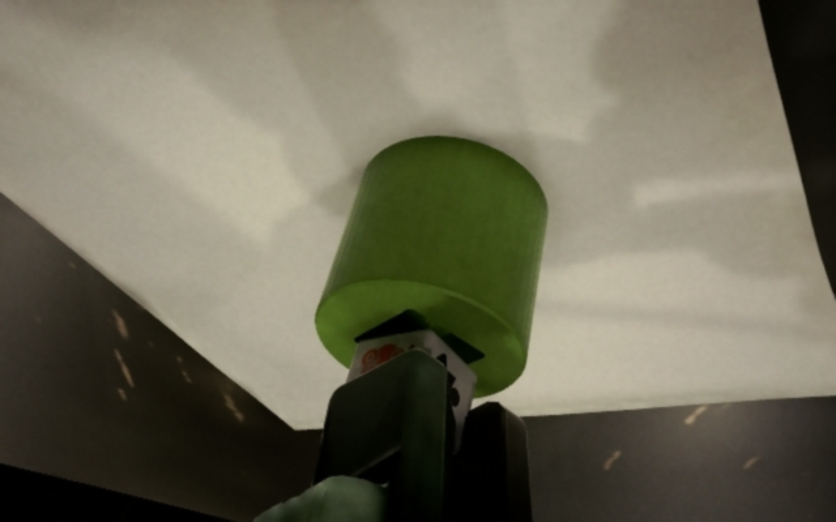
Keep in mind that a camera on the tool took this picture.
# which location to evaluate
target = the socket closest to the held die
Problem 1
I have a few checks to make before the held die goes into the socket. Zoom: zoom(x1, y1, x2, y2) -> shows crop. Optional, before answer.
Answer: zoom(340, 240, 580, 480)
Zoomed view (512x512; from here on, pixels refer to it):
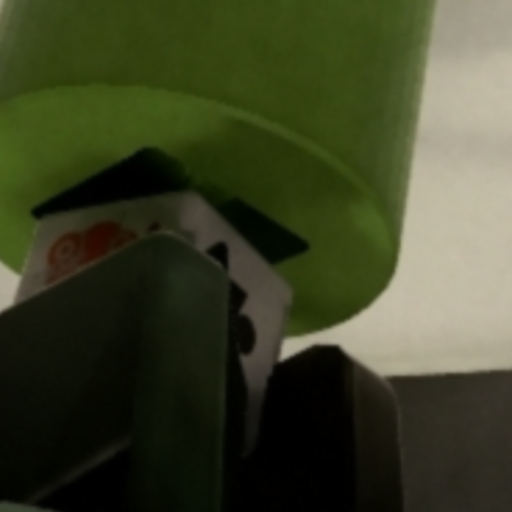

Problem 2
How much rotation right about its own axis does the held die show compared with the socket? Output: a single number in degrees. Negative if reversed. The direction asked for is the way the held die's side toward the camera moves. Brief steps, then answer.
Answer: Across its leading end, its midline runs from [90, 260] to [250, 235]
Matched to the socket, that would run from [110, 274] to [230, 220]
So it's rolled about 17° right
Answer: +17

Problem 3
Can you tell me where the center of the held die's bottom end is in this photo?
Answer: [167, 248]

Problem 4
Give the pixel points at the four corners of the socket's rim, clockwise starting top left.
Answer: [24, 212], [151, 144], [316, 246], [181, 303]

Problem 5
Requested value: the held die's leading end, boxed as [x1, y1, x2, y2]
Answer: [34, 182, 300, 307]

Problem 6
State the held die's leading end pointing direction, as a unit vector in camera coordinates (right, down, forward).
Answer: [0.21, -0.79, 0.58]

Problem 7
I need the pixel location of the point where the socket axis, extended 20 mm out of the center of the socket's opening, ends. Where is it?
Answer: [112, 455]

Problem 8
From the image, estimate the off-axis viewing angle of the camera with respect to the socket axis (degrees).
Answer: 60 deg

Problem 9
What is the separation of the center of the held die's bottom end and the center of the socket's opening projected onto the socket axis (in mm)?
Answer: 1.8 mm

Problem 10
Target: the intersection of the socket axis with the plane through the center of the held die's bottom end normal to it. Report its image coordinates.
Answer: [163, 247]

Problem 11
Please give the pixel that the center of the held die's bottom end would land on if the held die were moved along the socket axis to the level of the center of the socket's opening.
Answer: [172, 230]
